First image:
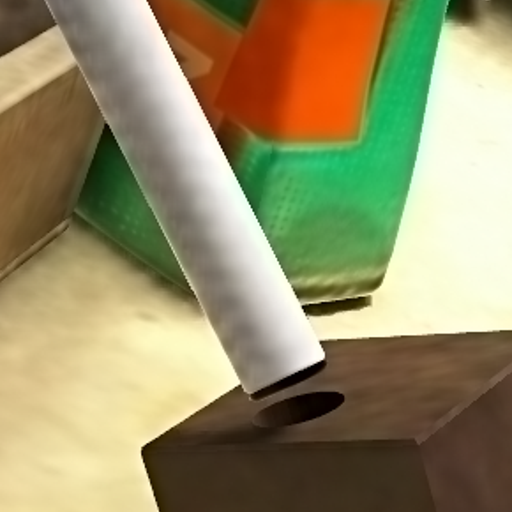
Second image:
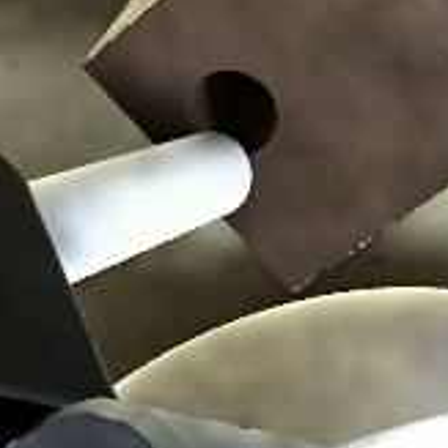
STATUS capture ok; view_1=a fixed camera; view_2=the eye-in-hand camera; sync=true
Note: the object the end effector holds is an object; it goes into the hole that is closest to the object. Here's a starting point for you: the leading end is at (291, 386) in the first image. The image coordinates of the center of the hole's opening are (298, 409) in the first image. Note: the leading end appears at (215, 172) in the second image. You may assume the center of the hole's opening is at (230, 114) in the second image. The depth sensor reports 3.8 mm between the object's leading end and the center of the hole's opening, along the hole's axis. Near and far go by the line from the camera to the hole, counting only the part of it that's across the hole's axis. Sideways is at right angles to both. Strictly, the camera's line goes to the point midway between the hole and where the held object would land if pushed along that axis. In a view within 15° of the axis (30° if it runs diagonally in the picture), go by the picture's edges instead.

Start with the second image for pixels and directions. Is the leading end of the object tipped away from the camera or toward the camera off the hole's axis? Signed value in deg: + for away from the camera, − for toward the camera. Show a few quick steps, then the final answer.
Leading end at (215, 172)
30 mm back along its center line: (88, 219)
If it were straight, that would be at (138, 332)
The difference has a component of 68.5 px toward the camera
At about 10.6 px/mm, that's 68.5 / 10.6 = 6.5 mm
Its tail end leans asin(6.5 / 30) = 13° that way, so its leading end points away from the camera
=> 13

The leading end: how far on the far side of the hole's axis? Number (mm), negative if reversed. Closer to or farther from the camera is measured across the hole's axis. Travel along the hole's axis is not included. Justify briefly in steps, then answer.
The second image: leading end at (215, 172), hole at (230, 114)
The first image: leading end at (291, 386), hole at (298, 409)
Let g be the gap along the axis, d the offset away from the second image's camera, and s the offset to the right in the second image
s ≈ 1.1 mm
In the second image it looks 5.7 mm out along the axis: 0.44 g + 0.9 d - 0.01 s = 5.7
In the first image it looks 2.2 mm out along the axis: 0.96 g - 0.28 d - 0.07 s = 2.2
Solving: g = 3.7 mm, d = 4.5 mm
=> 4.5

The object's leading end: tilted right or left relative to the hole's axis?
right
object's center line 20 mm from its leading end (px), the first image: (194, 194)
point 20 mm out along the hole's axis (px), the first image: (242, 213)
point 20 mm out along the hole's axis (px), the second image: (185, 205)
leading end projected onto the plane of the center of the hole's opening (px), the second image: (223, 156)
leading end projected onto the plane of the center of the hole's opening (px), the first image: (302, 422)
